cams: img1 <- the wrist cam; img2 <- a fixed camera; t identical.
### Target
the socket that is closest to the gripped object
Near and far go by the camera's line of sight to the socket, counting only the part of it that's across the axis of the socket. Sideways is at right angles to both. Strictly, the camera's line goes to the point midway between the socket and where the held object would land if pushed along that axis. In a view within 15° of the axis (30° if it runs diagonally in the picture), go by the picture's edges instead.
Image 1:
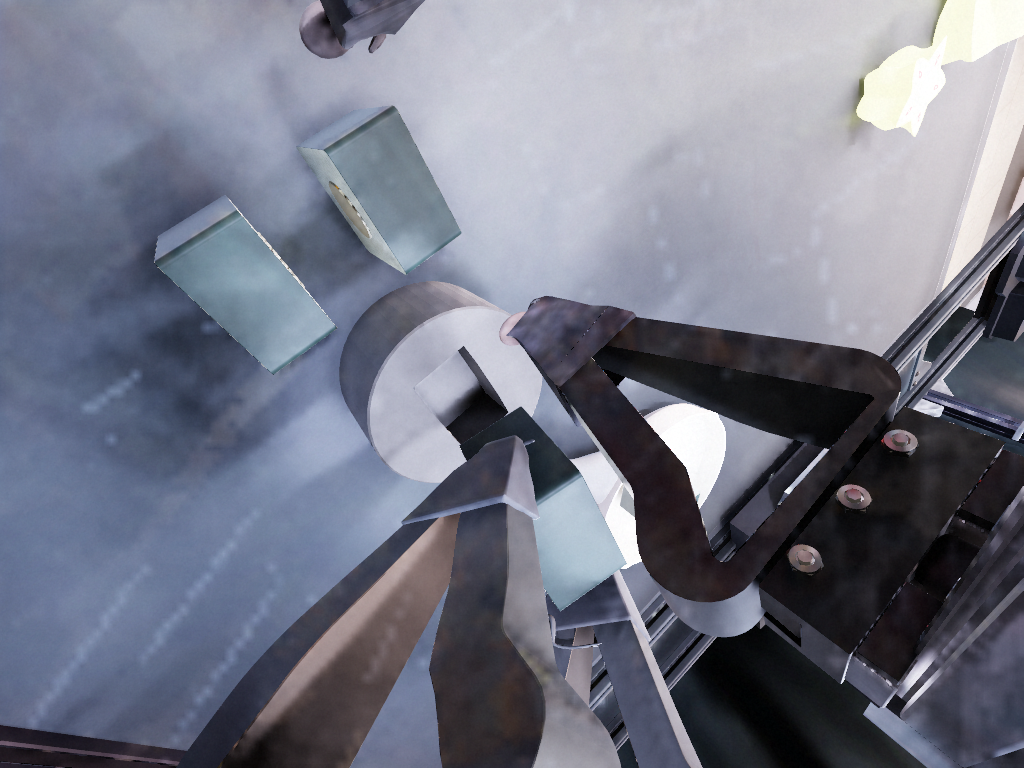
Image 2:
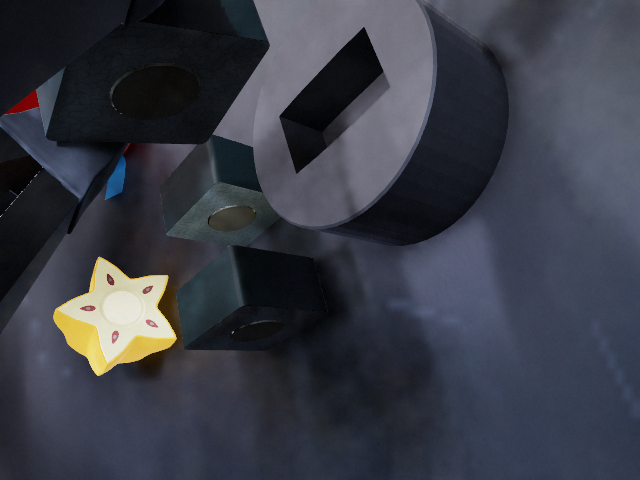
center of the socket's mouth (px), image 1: (465, 401)
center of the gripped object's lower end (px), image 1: (515, 466)
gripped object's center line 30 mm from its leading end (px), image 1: (557, 529)
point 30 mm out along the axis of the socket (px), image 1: (509, 442)
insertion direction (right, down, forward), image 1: [-0.55, -0.41, 0.73]
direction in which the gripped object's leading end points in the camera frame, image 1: [-0.35, -0.36, 0.86]
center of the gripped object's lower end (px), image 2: (223, 61)
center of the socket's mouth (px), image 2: (329, 103)
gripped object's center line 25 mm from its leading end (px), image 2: (112, 47)
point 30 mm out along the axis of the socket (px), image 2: (241, 65)
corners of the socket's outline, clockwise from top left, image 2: (363, 25), (391, 88), (296, 175), (278, 115)
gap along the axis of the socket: 37.2 mm
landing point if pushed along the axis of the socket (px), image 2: (337, 109)
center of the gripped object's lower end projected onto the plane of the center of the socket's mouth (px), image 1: (459, 411)

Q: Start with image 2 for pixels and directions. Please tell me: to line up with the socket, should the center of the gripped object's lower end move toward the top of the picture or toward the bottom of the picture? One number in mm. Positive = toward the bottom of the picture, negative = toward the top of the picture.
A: -0.8

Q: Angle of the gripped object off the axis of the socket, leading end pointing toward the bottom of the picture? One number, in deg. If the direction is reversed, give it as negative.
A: -14

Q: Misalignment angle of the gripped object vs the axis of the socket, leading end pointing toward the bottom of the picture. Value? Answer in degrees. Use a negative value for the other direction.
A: -14

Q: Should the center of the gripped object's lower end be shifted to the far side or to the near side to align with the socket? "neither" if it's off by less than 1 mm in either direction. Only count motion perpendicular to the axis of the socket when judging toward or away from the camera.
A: far side

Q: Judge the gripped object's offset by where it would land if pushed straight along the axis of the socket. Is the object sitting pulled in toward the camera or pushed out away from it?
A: Pulled in toward the camera, 4.3 mm.

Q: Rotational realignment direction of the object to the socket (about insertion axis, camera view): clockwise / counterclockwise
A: counterclockwise

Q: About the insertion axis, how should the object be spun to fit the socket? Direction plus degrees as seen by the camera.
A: CCW 5°

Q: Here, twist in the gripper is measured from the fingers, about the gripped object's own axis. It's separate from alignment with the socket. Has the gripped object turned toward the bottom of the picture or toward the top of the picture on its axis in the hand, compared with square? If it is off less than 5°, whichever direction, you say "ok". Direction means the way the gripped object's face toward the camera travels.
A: down

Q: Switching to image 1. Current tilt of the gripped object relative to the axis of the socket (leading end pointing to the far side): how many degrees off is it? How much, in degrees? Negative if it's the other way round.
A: 12

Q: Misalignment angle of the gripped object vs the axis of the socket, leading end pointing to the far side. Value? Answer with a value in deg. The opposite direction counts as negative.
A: 12
